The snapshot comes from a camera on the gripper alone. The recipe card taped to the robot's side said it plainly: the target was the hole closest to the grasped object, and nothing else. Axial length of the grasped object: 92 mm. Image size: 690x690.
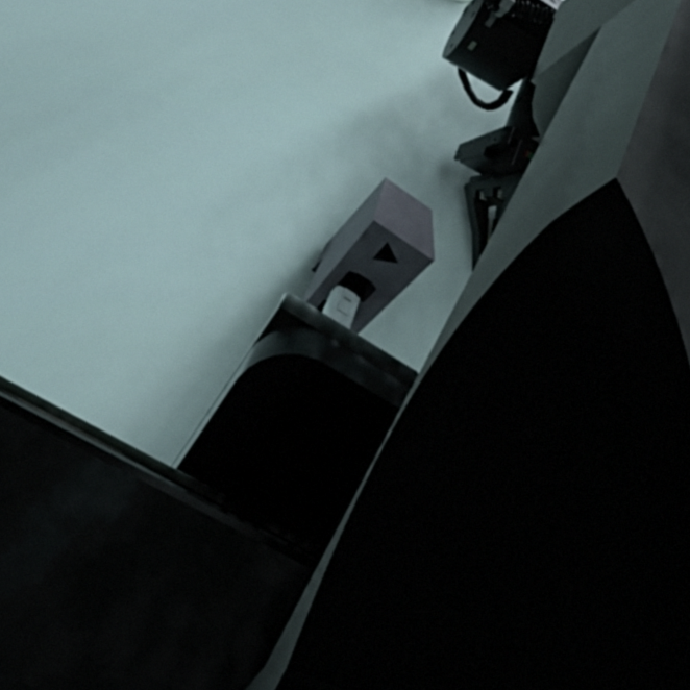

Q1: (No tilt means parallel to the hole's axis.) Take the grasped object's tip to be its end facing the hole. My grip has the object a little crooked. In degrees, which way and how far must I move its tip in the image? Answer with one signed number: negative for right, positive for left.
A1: 4°

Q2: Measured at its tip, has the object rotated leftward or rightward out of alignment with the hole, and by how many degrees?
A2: Rightward, 4°

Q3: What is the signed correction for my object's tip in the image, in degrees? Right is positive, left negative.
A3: -4°

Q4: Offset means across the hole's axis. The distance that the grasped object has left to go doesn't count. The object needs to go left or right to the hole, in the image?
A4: Right

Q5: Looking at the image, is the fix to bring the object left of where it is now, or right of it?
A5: The fix is to bring it right.

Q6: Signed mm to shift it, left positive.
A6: -3 mm

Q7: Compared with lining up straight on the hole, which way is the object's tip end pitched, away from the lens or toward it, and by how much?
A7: Toward the lens, 12°

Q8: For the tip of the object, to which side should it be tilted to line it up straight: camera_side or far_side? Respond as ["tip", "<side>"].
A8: ["tip", "far_side"]

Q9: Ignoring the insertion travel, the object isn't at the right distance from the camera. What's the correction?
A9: Bring it closer to the camera.

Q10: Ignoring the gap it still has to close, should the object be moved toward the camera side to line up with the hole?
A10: Yes
